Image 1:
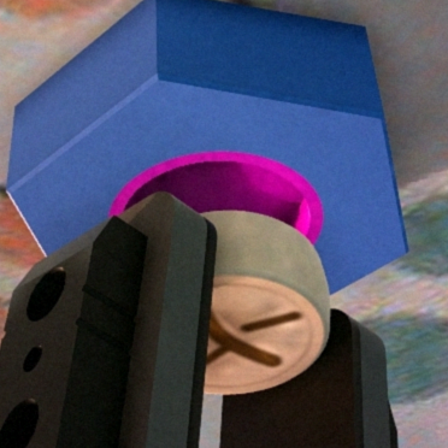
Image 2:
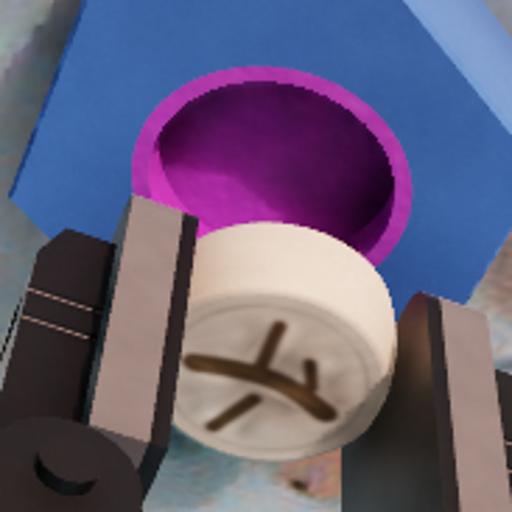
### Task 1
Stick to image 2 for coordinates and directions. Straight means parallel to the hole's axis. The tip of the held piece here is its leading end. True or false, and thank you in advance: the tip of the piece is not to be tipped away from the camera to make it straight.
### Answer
False
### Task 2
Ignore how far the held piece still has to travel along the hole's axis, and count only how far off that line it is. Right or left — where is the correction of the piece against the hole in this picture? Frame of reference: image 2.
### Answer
Left
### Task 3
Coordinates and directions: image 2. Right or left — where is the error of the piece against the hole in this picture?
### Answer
Right
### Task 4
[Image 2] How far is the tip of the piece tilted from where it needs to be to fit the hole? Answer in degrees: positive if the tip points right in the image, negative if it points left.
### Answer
-3°
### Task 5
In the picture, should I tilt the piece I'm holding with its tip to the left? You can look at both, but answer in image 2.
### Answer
No
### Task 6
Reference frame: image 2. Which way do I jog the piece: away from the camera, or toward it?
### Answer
toward
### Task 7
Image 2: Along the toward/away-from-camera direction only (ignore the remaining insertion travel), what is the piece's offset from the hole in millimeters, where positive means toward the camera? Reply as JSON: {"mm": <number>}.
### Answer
{"mm": -5.5}
